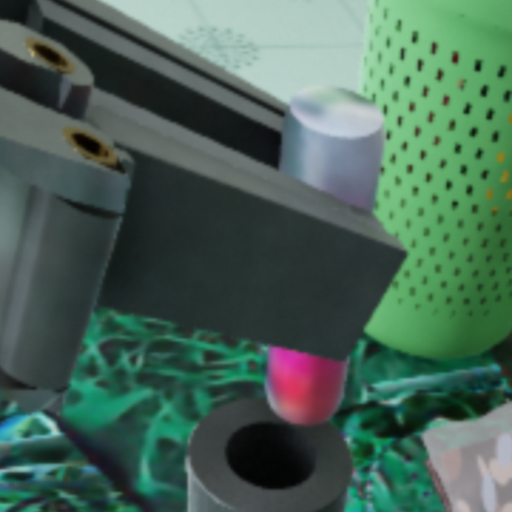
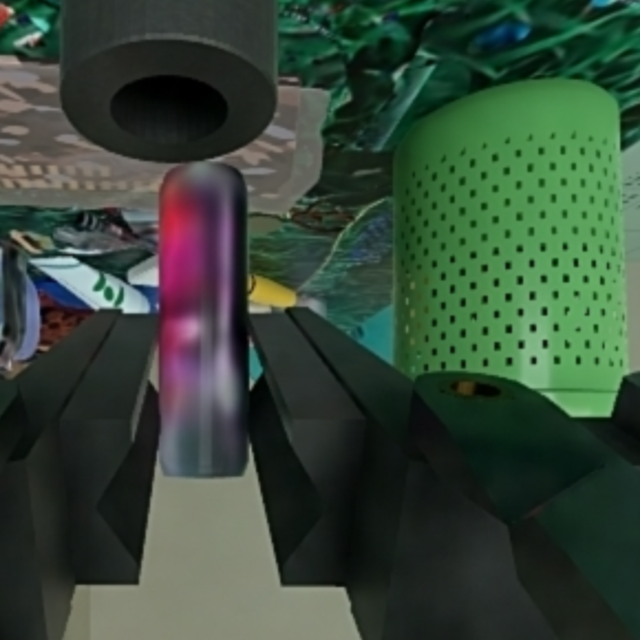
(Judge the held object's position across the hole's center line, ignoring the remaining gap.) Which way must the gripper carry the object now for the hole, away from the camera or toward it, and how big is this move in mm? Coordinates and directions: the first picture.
Toward the camera, 9.8 mm.

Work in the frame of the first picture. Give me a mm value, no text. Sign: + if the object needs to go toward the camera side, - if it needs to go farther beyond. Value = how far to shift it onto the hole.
9.8

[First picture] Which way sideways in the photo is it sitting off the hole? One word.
right

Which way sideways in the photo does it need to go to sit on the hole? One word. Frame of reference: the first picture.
left
